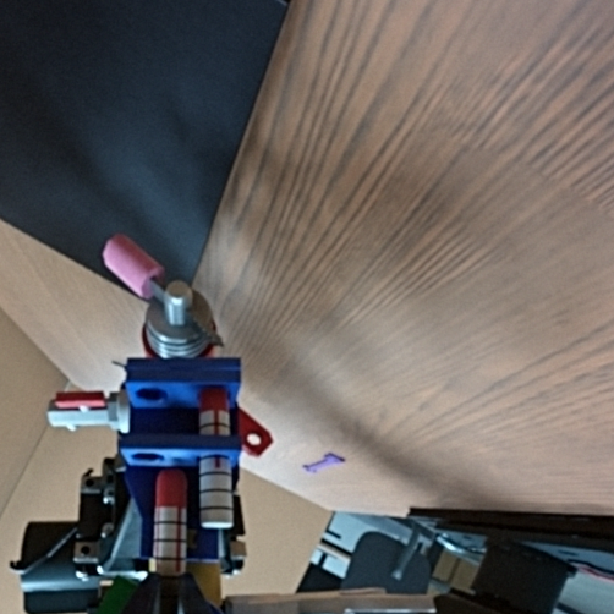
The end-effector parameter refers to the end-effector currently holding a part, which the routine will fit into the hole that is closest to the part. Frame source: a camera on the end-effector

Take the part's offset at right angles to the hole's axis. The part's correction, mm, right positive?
-7.4 mm
